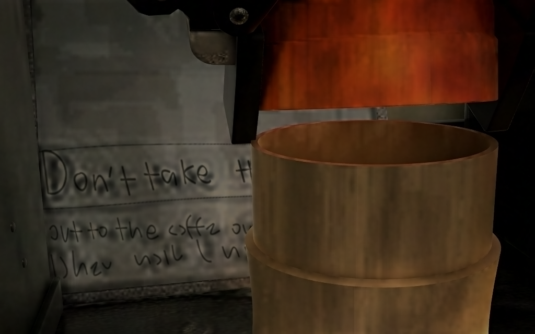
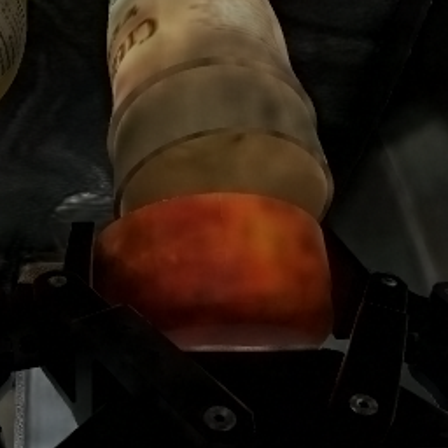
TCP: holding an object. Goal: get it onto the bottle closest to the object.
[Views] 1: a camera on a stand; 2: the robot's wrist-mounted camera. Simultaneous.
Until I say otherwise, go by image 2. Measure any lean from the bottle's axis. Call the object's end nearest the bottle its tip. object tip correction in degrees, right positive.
-2.0
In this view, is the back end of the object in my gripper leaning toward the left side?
Yes
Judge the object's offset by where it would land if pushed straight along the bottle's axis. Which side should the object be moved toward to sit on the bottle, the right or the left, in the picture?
right
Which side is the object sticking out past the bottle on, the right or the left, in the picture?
left
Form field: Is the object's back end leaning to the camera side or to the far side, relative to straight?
The back end leans 7.2° to the far side.
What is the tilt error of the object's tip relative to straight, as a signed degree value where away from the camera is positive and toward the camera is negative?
-7.2°
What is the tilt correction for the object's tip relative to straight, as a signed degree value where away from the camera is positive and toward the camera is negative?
+7.2°
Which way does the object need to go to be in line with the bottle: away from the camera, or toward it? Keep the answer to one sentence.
It needs to go toward the camera.
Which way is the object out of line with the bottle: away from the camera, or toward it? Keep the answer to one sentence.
It is out of line away from the camera.
